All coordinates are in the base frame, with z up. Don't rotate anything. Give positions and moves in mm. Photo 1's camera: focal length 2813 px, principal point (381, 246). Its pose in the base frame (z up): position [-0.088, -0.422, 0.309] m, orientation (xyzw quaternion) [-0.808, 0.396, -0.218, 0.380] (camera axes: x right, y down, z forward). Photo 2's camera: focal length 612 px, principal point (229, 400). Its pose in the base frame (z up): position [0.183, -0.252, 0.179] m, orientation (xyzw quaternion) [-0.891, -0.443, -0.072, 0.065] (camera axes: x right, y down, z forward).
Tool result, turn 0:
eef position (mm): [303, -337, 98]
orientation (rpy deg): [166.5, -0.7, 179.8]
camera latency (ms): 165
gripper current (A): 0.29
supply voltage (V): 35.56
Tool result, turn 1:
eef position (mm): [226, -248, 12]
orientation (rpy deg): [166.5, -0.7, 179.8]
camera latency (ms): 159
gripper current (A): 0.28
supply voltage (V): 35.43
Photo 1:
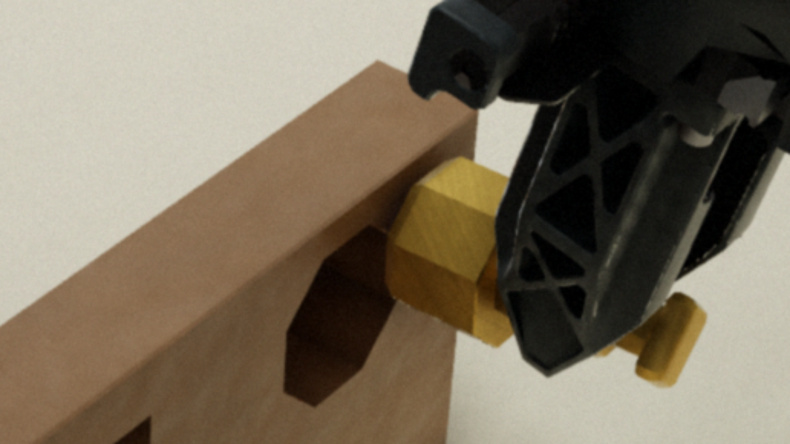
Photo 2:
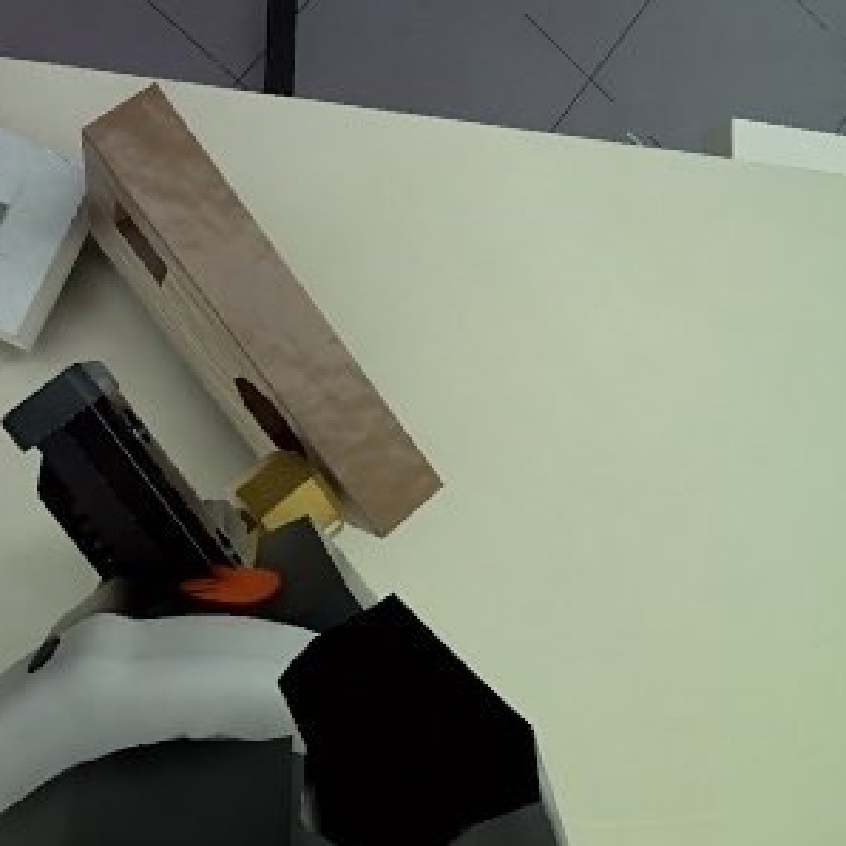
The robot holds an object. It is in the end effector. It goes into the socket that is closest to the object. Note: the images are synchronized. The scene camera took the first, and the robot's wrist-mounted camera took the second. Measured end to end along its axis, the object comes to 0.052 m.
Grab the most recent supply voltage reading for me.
35.43 V

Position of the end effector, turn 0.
[303, -337, 98]

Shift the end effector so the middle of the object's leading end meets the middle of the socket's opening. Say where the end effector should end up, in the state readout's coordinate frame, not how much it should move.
[207, -246, 4]
